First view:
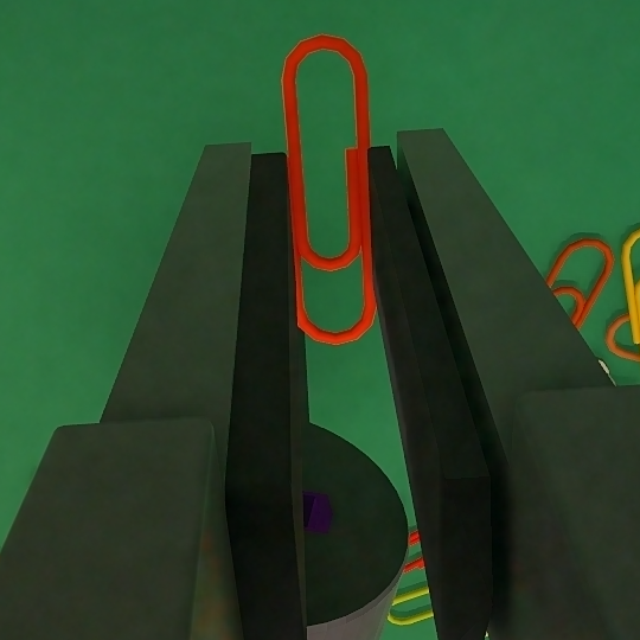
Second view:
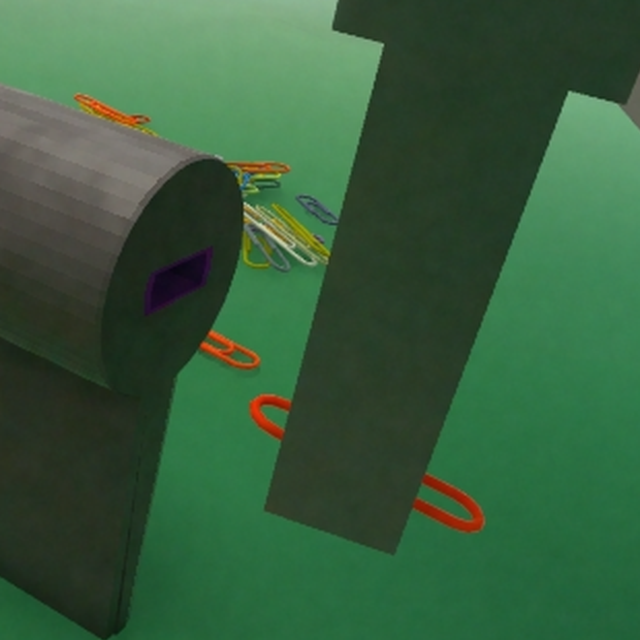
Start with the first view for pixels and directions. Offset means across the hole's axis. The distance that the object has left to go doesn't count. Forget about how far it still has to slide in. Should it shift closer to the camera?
Yes
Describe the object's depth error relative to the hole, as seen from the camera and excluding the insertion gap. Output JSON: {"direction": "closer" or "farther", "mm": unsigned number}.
{"direction": "farther", "mm": 9}
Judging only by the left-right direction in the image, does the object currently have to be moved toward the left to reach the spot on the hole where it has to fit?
Yes
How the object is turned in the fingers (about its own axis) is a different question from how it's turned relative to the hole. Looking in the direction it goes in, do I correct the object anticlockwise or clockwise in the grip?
anticlockwise
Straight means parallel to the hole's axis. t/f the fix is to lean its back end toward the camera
true
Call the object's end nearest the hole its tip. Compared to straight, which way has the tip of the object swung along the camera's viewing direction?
Toward the camera
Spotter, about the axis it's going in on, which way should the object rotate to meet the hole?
Counterclockwise
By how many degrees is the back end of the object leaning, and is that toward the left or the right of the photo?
16°, toward the left.
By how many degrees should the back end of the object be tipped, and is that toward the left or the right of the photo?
16°, toward the right.
